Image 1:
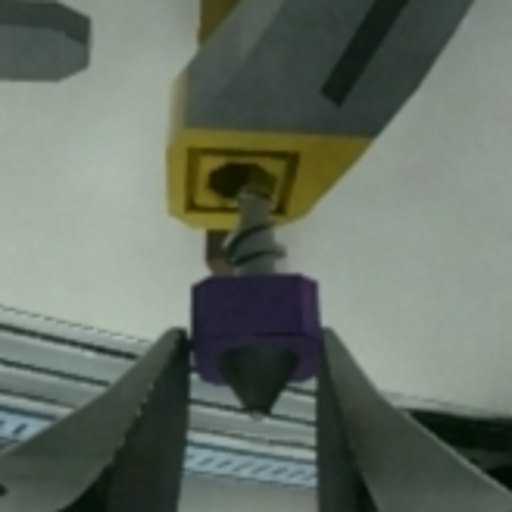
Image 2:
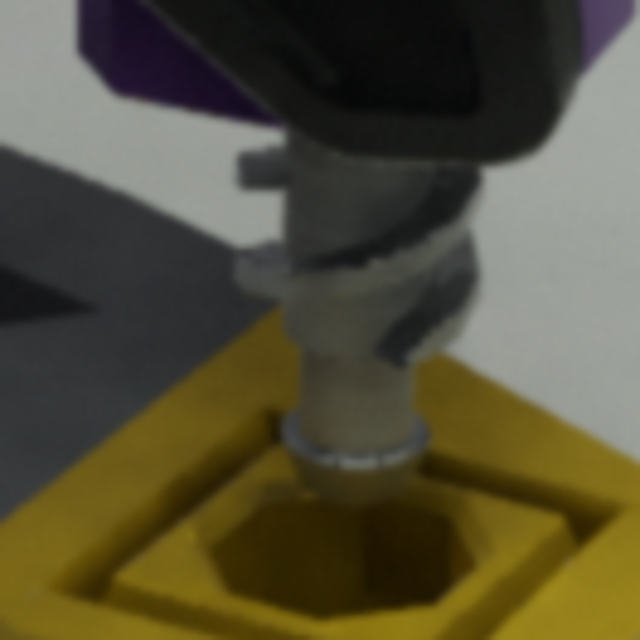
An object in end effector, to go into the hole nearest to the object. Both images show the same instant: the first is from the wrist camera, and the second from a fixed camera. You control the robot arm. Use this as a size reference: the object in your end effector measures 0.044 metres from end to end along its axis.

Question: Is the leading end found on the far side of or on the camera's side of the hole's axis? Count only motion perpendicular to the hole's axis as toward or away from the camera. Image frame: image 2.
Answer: far side

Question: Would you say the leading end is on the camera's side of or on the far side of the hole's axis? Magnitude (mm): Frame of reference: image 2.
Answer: far side, 2.7 mm

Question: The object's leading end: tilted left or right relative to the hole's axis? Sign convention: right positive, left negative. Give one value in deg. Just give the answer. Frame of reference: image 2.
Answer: -1
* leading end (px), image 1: [254, 190]
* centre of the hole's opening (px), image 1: [239, 184]
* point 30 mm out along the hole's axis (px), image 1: [240, 329]
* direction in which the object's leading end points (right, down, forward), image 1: [-0.03, -0.85, 0.52]
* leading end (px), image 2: [354, 482]
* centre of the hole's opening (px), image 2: [343, 543]
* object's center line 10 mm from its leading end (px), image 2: [358, 297]
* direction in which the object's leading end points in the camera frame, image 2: [-0.12, 0.85, 0.51]
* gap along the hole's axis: 1.8 mm
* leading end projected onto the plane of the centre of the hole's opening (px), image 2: [355, 515]
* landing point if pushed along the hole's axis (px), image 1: [253, 182]
